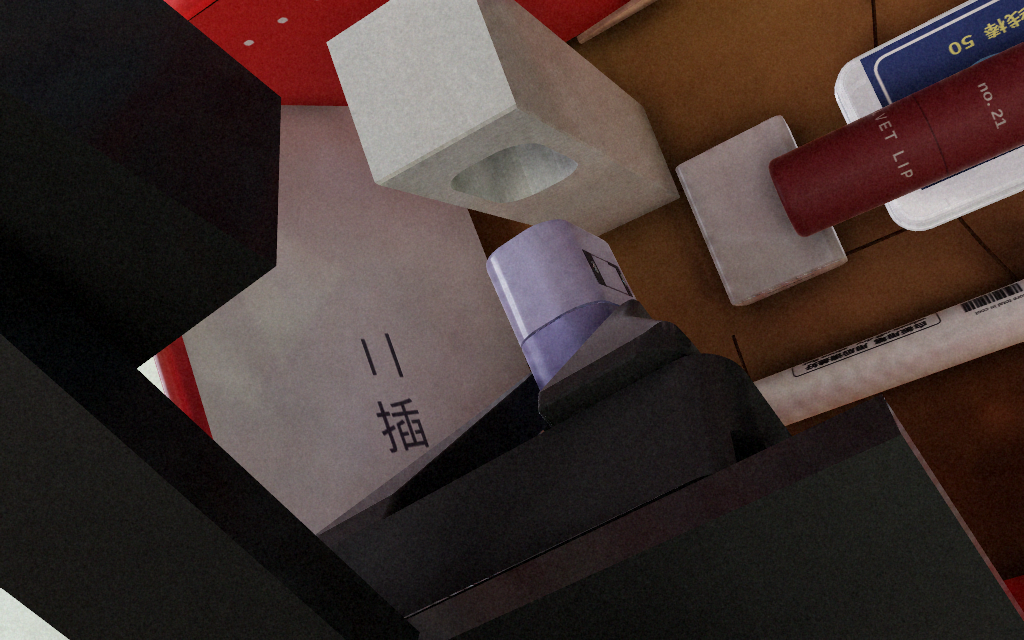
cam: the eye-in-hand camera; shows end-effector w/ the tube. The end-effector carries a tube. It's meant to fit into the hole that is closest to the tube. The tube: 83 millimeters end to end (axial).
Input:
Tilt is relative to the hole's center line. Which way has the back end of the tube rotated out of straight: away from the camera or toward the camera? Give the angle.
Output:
Toward the camera, 9.8°

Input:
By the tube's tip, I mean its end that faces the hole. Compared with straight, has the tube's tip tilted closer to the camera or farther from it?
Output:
Farther from the camera.

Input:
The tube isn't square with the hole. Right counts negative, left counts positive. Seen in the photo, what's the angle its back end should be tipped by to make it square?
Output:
4.5°

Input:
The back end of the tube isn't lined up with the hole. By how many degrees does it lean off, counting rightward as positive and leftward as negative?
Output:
+4.5°
